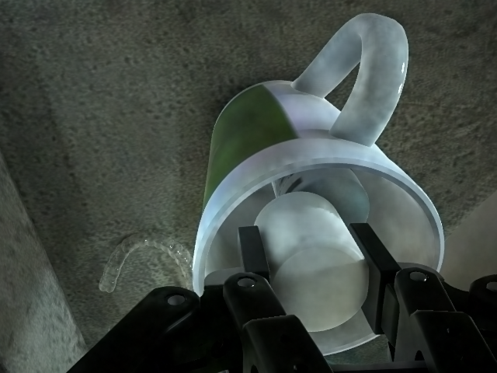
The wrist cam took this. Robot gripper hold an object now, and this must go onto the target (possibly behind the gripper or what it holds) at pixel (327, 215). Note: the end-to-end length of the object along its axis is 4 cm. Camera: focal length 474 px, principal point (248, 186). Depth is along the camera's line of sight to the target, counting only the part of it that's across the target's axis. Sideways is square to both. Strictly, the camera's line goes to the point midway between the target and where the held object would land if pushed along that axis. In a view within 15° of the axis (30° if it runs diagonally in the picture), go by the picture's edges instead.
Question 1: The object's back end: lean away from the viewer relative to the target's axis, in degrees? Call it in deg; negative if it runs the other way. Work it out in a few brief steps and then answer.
If it were straight, the object would be seen about 38° from end-on
It's seen about 27° from end-on
Its back end leans 38 - 27 = 11° toward the viewer, so its leading end points away from the viewer
=> -11

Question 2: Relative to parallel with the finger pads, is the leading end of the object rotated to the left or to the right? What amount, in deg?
right, 1 degree

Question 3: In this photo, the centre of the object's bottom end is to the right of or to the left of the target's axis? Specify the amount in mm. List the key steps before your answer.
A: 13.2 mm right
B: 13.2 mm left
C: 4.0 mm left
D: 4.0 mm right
Leading end at (296, 232), target at (327, 215)
Gap along the axis ≈ 4.8 mm
Pushed straight on, it lands at (294, 225)
Its miss has a component of 33.9 px to the left
Scale that way ≈ 2.56 px/mm
Offset = 33.9 / 2.56 = 13.2 mm
=> B
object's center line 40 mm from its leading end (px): (317, 288)
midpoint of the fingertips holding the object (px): (300, 248)
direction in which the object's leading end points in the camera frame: [-0.06, -0.33, 0.94]
